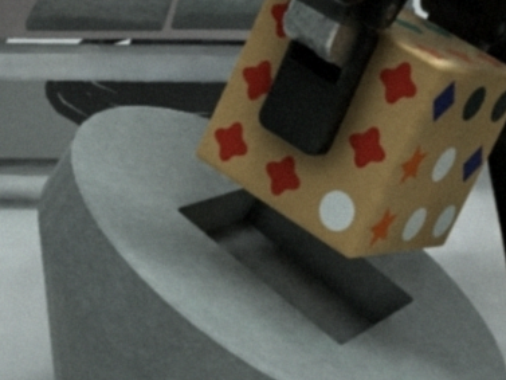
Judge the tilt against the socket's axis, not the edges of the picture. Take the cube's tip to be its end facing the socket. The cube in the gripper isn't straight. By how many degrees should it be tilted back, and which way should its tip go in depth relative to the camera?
4°, tip away from the camera
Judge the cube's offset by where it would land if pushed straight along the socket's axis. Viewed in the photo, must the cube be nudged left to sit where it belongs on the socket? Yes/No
No
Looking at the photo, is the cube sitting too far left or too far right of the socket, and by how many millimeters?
Too far left, 3.7 mm
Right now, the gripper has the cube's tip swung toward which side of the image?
Right
